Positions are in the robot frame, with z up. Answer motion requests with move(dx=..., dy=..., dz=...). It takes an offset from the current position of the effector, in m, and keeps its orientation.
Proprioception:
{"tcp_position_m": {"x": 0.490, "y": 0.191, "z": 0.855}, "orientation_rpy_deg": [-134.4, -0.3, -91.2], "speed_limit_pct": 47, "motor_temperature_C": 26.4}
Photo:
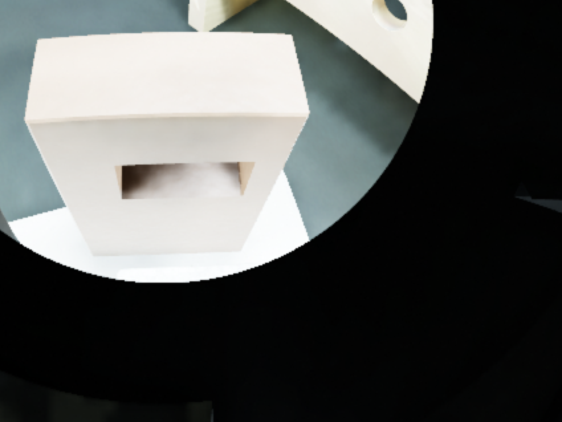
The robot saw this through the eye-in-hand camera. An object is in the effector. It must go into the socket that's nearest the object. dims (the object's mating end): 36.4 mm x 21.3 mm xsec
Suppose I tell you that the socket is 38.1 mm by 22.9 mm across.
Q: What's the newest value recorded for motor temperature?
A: 26.4 C
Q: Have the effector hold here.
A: move(dx=0.000, dy=0.000, dz=0.000)
